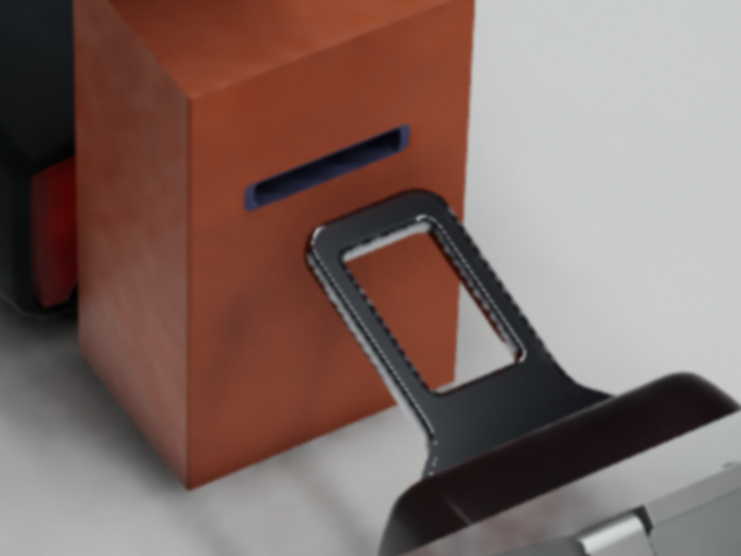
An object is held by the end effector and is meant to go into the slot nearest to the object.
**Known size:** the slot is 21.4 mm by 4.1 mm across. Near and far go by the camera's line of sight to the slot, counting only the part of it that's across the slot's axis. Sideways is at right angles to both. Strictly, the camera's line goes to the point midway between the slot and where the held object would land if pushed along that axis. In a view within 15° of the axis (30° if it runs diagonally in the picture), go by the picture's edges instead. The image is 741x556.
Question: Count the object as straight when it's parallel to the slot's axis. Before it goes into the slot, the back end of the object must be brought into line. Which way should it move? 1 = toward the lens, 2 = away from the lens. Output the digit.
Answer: 1

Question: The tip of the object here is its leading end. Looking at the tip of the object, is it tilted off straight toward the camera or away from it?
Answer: Toward

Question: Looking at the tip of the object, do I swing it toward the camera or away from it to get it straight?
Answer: Away

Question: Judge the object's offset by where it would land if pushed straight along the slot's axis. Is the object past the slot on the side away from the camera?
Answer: Yes
